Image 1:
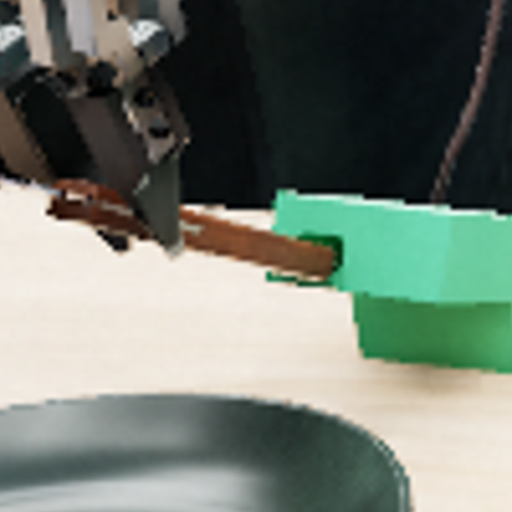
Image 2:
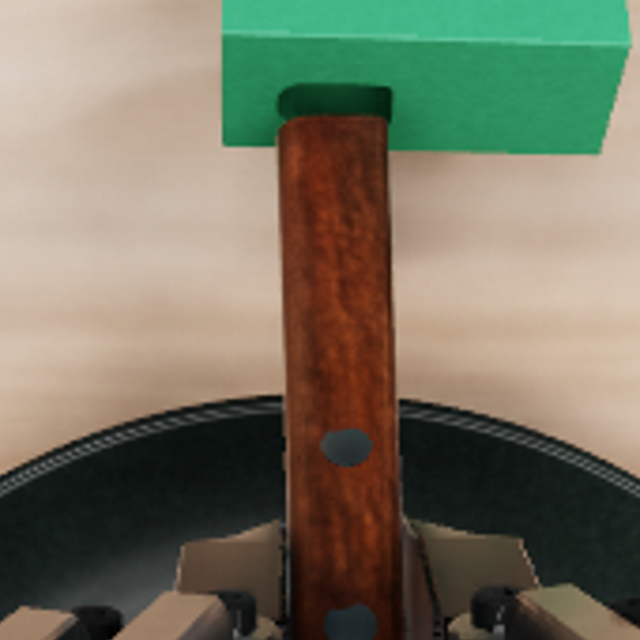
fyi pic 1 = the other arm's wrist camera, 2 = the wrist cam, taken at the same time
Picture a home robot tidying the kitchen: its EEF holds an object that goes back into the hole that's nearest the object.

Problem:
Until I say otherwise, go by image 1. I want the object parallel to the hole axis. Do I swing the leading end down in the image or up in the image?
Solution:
up
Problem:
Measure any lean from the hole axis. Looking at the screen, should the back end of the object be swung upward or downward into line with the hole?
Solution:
downward
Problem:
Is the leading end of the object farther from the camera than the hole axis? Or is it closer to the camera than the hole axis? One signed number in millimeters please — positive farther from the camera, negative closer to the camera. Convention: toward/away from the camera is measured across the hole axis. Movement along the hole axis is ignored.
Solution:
1
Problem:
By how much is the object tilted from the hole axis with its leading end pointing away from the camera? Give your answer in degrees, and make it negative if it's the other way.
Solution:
1.7
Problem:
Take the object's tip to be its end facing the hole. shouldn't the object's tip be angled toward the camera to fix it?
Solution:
yes
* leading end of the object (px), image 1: [309, 262]
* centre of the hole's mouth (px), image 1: [317, 251]
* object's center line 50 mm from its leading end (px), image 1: [199, 234]
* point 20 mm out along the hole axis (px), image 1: [274, 250]
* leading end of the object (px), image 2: [332, 134]
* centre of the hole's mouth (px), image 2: [334, 106]
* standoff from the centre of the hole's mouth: 3 mm
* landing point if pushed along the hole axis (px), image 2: [332, 119]
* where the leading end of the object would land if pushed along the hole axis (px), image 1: [315, 262]
